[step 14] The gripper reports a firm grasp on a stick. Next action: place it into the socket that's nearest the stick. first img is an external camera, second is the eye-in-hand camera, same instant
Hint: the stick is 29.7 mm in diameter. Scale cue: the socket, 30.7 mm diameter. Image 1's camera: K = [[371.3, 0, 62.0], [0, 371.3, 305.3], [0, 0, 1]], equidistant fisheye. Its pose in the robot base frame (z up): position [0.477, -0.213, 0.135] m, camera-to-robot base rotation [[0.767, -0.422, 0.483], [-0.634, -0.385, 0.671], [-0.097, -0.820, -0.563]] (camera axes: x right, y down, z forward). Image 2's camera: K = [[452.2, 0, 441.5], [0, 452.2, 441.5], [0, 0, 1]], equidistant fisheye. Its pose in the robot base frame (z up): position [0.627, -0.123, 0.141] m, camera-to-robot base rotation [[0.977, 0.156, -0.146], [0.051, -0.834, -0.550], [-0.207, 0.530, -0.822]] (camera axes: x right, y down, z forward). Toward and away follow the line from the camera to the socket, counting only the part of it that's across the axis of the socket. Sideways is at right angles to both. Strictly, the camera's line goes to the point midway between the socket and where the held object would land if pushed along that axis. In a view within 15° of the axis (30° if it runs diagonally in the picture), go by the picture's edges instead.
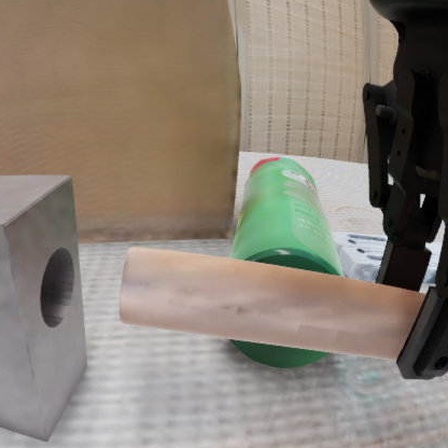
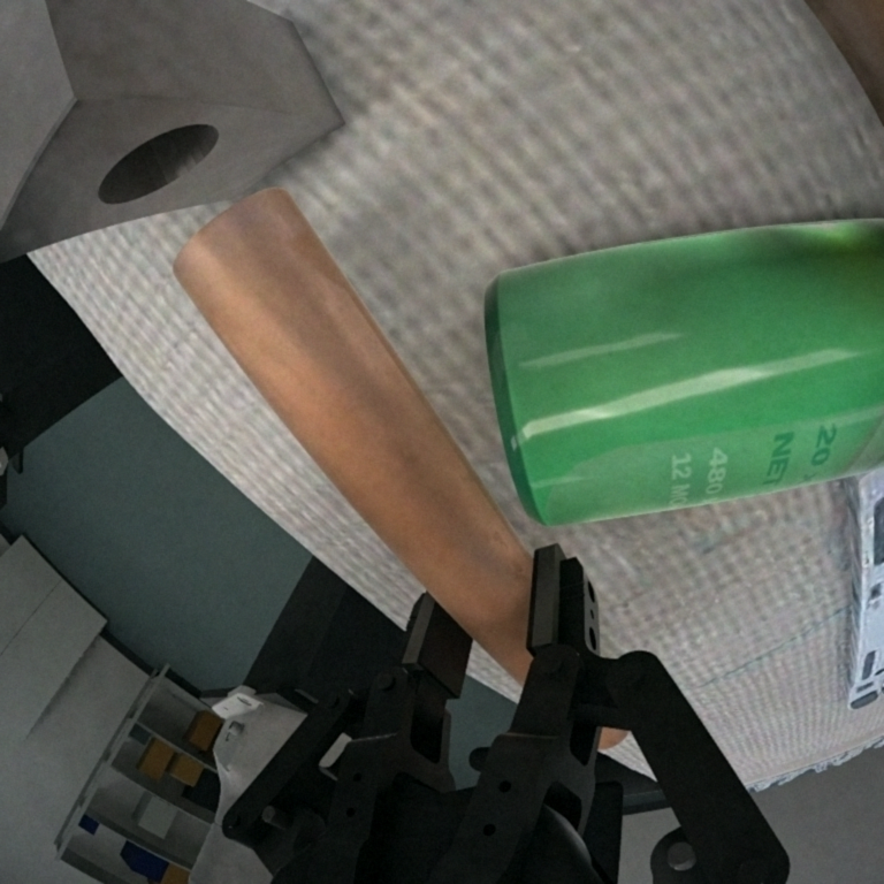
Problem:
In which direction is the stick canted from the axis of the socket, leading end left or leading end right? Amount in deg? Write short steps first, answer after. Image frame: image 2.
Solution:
Leading end at [226, 226]
50 mm back along its center line: [355, 409]
If it were straight, that would be at [333, 422]
The difference has a component of 26.1 px right
At about 4.39 px/mm, that's 26.1 / 4.39 = 5.9 mm
Its tail end leans asin(5.9 / 50) = 7° that way, so its leading end points left
Answer: 7° left

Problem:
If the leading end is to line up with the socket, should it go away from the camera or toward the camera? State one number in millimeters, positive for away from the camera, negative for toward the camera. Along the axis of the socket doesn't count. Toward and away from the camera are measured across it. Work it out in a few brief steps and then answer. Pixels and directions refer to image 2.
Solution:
Image 2: leading end at [226, 226], socket at [158, 165]
Image 1: leading end at [124, 284], socket at [58, 287]
Let g be the gap along the axis, d the offset away from image 2's camera, and s the offset to the right in image 2
s ≈ 7.5 mm
In image 2 it looks 19.1 mm out along the axis: 0.92 g + 0.39 d - 0.01 s = 19.1
In image 1 it looks -4.7 mm across the axis (down is positive): 1.0 d + 0.08 s = -4.7
Solving: g = 23.1 mm, d = -5.3 mm
Answer: 5.3

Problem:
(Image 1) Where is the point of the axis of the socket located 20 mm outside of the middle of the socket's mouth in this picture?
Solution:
[109, 295]

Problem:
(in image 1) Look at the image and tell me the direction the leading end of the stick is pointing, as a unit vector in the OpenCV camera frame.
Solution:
[-0.96, -0.13, 0.26]

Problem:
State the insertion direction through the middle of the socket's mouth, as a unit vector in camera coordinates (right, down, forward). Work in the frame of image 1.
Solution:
[-0.92, -0.15, 0.37]

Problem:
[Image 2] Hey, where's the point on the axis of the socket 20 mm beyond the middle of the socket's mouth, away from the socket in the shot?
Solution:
[192, 236]

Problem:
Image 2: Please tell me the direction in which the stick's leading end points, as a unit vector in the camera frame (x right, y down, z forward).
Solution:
[-0.51, -0.75, -0.42]

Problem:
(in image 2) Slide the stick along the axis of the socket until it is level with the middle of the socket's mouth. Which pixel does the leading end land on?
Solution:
[185, 141]

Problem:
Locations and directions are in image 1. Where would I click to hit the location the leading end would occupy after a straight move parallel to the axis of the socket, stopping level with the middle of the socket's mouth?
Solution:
[68, 277]

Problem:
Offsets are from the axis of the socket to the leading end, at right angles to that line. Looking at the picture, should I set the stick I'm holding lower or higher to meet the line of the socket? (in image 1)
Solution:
lower

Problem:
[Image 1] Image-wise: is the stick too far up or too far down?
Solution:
Too far up
